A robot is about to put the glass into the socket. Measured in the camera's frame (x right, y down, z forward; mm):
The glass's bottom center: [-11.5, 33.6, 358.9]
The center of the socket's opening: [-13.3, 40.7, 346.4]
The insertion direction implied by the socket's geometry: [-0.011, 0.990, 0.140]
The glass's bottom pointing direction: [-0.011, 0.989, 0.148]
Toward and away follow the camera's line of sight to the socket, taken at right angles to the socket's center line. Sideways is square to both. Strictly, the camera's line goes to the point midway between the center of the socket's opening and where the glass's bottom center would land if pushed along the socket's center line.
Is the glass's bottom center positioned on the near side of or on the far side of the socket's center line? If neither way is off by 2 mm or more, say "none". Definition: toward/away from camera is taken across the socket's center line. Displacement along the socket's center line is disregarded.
far side
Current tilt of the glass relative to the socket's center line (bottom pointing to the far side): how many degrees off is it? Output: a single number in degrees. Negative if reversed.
0.5
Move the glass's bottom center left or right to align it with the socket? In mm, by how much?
2.2 mm left
